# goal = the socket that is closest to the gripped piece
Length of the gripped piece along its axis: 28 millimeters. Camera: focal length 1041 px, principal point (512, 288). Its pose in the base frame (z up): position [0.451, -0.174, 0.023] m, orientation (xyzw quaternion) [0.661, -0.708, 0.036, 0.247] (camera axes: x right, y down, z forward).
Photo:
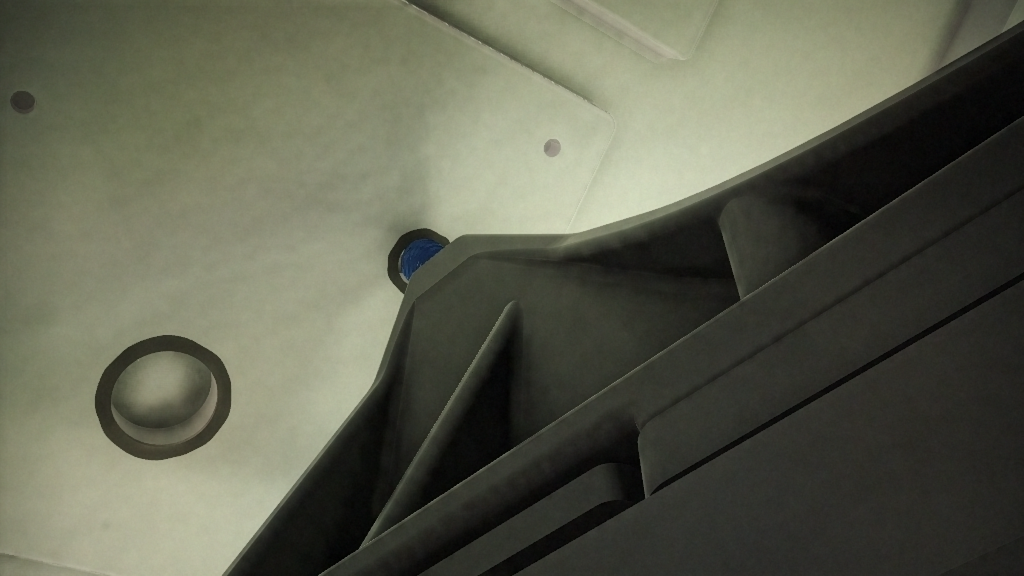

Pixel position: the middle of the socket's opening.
(421, 263)
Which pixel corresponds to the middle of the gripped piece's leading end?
(422, 260)
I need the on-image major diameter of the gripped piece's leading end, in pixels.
48 px
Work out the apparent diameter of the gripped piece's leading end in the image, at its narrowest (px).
44 px
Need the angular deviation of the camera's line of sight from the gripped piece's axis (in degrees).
23.3°
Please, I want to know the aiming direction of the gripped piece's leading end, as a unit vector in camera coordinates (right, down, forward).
[-0.39, -0.27, 0.88]
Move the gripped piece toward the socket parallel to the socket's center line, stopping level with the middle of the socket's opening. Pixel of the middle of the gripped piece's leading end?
(412, 253)
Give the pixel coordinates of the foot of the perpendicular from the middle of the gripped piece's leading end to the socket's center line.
(431, 271)
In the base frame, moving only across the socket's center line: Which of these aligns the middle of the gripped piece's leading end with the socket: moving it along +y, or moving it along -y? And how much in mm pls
-y, 1.6 mm
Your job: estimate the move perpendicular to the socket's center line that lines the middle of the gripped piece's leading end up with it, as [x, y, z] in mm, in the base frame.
[-2.1, -1.6, 0.0]
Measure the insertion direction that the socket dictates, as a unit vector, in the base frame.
[0.00, 0.00, -1.00]
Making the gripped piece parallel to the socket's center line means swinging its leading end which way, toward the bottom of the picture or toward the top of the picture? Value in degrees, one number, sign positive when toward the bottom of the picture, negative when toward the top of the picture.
-0.7
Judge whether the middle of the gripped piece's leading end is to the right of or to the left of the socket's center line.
Left
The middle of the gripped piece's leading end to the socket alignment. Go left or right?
Right
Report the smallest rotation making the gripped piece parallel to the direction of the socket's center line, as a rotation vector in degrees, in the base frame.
[1, -1, 0]
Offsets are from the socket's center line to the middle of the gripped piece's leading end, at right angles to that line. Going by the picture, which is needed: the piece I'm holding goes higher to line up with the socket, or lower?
lower
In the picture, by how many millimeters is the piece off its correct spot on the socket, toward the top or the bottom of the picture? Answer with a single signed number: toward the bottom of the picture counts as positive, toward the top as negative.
-2.1 mm
